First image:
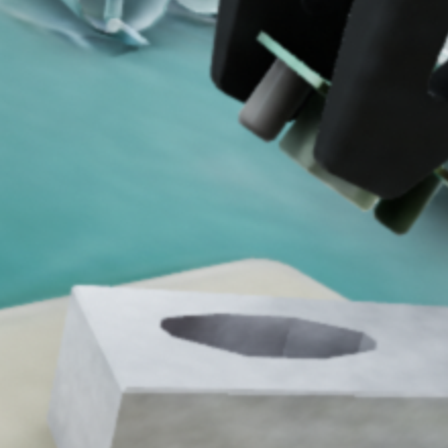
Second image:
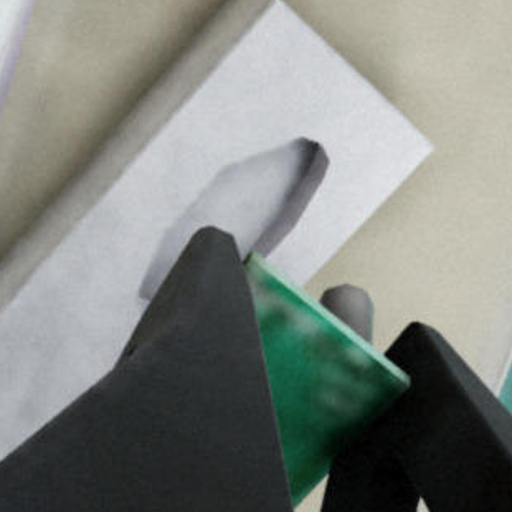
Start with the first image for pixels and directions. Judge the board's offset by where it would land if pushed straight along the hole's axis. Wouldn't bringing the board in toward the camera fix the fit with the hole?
Yes
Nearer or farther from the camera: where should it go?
nearer
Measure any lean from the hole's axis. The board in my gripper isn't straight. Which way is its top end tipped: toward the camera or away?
Away from the camera.
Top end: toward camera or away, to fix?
toward
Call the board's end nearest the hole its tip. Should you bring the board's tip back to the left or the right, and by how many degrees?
The right, 19°
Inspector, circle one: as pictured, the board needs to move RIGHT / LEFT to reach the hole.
Left
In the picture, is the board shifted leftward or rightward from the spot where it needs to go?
It's shifted rightward.
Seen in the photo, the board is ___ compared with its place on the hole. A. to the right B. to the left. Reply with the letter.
A
